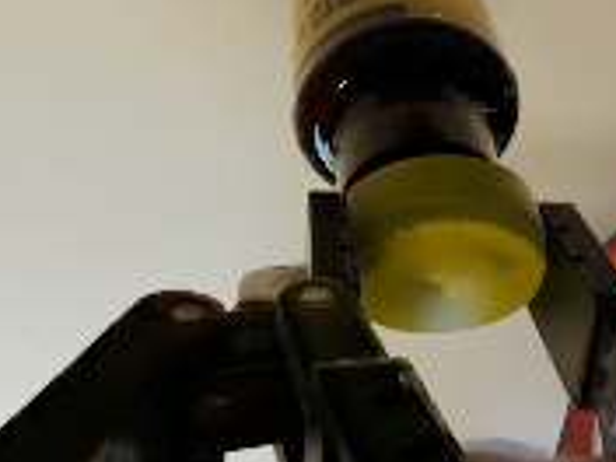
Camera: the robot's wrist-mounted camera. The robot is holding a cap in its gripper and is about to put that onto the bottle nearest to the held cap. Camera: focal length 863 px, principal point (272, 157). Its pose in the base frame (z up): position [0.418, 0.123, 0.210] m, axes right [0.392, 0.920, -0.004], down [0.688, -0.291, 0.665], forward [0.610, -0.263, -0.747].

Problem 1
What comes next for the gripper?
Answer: Swing the cap's back end 2° right and 7° toward the camera, pivoting on its leading end. Move the cap 0.0015 m left and 0.0030 m toward the camera. Then slide it straight on.

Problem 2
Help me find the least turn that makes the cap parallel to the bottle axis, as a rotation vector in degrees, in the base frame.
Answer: [-3, -6, 0]

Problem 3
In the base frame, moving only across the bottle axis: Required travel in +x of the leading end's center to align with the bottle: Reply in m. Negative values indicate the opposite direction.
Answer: -0.0032

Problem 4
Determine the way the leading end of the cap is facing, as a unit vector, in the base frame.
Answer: [-0.11, 0.06, -0.99]

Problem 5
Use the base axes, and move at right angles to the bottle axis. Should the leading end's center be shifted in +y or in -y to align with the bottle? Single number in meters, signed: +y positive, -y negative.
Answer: -0.0010

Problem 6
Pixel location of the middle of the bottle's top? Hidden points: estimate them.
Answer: (421, 203)

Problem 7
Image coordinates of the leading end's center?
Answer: (433, 221)

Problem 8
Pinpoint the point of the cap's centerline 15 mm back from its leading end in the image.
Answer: (442, 286)

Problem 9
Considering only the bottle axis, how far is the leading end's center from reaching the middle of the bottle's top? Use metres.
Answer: 0.0026 m

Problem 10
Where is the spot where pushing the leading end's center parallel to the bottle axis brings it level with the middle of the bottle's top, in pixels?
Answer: (431, 212)

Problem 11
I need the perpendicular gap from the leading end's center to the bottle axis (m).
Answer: 0.0033 m
